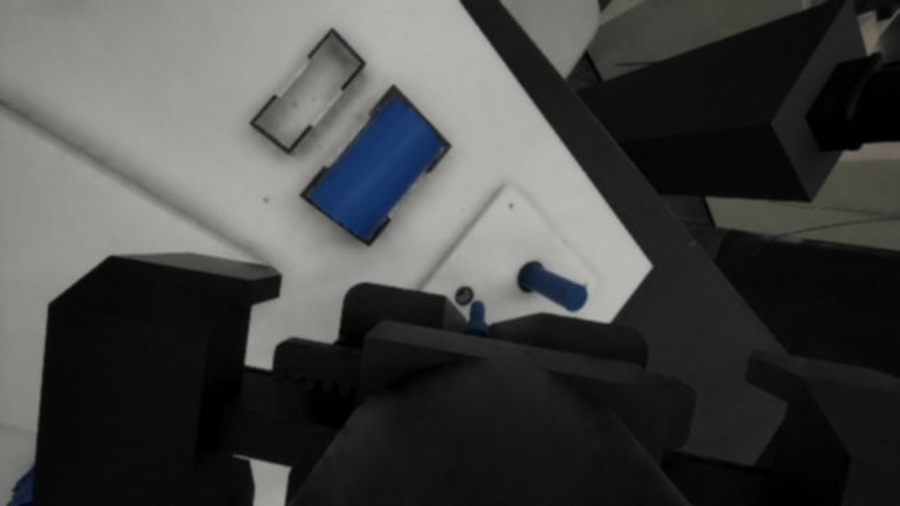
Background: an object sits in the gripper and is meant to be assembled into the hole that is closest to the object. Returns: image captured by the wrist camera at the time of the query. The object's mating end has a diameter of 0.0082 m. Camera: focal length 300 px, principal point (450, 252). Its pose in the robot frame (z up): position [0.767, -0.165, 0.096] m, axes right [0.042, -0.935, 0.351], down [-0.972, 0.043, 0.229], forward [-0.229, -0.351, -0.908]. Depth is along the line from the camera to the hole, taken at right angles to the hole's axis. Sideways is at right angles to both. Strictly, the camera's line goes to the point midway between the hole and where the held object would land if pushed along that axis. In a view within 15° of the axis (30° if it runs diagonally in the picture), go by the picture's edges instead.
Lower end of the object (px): (477, 306)
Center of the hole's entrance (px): (464, 296)
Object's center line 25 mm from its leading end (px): (476, 334)
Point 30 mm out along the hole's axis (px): (486, 316)
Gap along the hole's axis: 17.7 mm
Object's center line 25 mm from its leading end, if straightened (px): (499, 326)
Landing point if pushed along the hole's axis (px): (465, 295)
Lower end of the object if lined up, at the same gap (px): (476, 307)

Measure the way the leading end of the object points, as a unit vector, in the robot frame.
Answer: [0.17, -0.45, -0.88]

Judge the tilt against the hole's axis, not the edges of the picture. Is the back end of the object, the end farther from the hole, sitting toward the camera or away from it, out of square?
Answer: Toward the camera

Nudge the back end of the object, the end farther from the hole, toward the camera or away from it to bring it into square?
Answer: Away from it

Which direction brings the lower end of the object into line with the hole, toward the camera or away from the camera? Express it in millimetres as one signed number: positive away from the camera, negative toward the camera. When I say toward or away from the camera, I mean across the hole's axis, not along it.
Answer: -0.4

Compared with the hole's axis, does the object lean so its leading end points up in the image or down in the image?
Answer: Up

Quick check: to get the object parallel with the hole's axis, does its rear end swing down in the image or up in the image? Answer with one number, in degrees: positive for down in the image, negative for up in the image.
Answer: -25

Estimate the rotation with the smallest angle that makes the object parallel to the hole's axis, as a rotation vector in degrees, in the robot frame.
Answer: [27, 10, 0]

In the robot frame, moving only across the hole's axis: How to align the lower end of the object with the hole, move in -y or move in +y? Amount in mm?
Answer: +y, 0.7 mm
